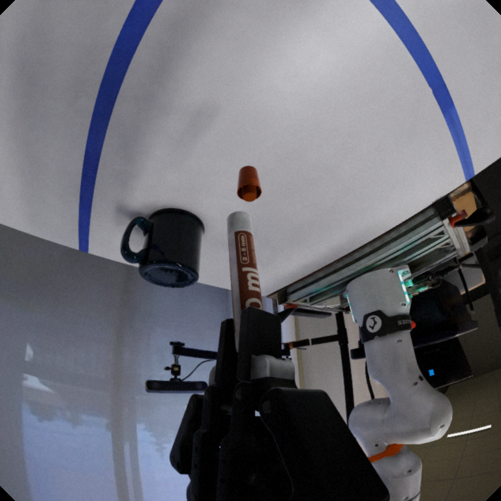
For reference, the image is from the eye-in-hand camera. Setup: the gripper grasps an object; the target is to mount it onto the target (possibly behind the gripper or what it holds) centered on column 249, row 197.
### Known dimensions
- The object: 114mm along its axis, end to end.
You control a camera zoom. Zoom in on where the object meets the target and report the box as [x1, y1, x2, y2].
[190, 190, 290, 290]
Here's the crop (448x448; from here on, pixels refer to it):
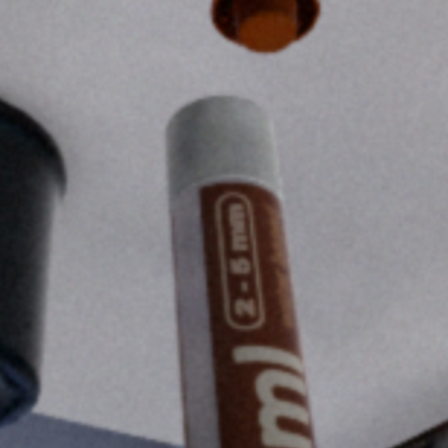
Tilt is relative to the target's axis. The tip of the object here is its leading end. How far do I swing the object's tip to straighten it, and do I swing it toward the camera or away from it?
3°, toward the camera
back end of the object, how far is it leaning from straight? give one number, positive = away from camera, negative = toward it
-3°
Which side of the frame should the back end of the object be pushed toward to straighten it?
Left
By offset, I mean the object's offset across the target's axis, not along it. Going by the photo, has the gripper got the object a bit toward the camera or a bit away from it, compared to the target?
A bit away from the camera, 9 mm.
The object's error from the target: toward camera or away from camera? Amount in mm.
Away from camera, 9 mm.
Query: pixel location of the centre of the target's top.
[266, 35]
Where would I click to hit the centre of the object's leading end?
[218, 132]
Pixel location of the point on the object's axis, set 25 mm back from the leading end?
[231, 259]
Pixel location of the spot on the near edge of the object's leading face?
[216, 94]
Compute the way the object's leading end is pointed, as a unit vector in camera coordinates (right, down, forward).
[-0.10, -0.82, 0.56]
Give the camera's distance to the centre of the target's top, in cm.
17.3 cm
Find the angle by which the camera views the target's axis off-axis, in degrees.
46
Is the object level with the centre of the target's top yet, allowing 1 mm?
no
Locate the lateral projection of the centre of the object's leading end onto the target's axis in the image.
[270, 95]
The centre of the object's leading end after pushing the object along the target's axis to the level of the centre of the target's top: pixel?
[217, 72]
